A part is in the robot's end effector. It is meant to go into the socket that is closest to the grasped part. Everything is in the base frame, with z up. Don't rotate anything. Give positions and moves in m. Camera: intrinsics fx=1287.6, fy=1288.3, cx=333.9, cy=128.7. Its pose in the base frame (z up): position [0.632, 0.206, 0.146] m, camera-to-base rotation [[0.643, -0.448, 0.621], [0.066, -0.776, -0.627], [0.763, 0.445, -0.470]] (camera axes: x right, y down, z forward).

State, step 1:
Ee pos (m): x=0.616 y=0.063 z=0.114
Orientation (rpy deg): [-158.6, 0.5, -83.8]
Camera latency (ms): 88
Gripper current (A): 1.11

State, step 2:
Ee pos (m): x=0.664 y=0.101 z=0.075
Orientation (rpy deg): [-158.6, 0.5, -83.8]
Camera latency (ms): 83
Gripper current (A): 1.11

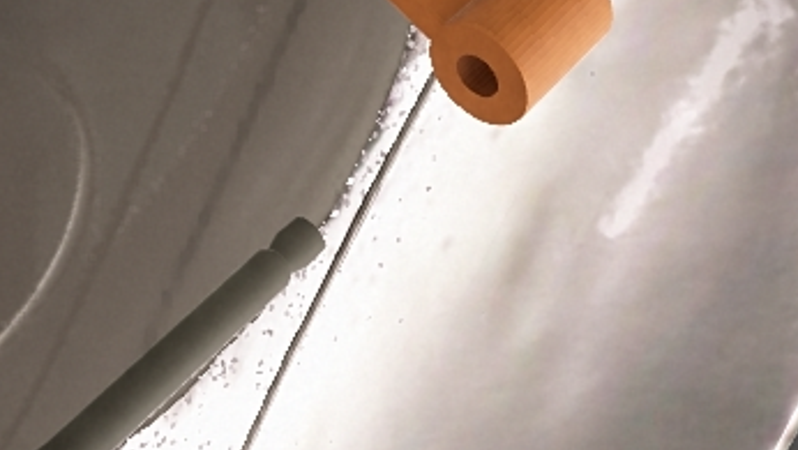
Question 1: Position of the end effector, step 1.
x=0.616 y=0.063 z=0.114
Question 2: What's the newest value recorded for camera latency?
83 ms
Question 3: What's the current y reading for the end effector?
0.101
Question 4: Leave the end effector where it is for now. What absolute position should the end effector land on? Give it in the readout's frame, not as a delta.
x=0.664 y=0.101 z=0.075
